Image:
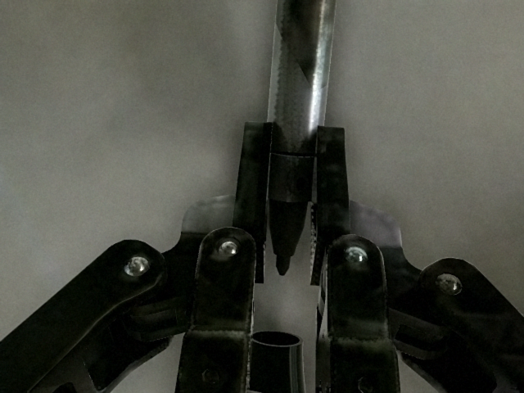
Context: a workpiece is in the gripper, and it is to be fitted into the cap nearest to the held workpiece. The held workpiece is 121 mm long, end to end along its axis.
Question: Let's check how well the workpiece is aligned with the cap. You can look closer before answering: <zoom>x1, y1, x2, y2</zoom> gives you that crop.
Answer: <zoom>140, 150, 380, 390</zoom>
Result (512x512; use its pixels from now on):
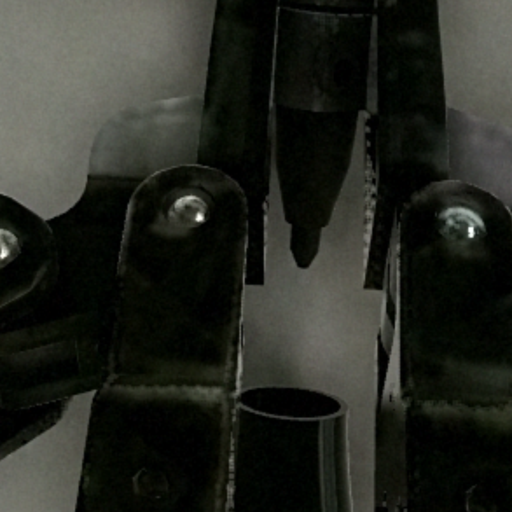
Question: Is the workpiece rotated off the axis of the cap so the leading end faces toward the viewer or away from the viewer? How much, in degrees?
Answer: away, 11°
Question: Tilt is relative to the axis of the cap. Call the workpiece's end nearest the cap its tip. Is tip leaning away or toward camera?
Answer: away
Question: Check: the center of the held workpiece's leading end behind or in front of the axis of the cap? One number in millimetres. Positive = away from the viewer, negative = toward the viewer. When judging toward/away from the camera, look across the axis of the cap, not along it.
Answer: 3
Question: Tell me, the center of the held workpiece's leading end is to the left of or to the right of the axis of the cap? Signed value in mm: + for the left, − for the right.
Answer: 0
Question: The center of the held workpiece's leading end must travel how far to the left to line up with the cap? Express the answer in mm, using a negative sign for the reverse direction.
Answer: 0
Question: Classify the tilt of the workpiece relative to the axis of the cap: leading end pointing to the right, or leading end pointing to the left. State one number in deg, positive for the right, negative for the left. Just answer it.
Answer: 0
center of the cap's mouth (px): [289, 402]
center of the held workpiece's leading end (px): [302, 268]
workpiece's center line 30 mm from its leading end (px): [322, 50]
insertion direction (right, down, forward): [-0.08, 1.00, 0.04]
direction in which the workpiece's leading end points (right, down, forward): [-0.08, 0.97, 0.23]
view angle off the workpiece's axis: 69°
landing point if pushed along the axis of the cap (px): [292, 396]
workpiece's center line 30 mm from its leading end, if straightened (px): [321, 46]
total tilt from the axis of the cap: 11°
